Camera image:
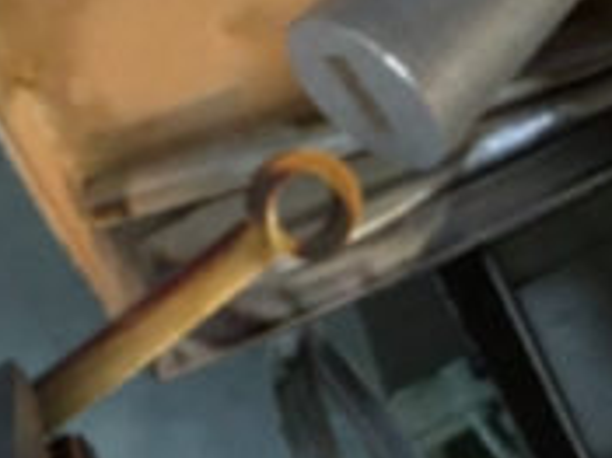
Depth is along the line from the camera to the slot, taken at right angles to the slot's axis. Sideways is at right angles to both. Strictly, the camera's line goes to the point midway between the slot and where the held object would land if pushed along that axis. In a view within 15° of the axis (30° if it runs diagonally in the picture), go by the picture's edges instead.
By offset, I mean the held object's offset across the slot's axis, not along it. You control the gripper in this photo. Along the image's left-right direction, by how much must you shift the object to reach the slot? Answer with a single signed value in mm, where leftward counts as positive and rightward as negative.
+6 mm
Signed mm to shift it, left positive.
6 mm
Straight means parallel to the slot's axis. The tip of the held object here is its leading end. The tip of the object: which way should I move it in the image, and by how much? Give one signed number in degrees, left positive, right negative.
7°
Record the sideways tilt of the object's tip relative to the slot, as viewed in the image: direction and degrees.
Right, 7°
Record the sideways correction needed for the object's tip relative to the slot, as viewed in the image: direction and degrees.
Left, 7°
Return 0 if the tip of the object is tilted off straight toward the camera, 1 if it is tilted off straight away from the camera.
0
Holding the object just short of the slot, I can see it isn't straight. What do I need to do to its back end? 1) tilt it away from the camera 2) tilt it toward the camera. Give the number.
2
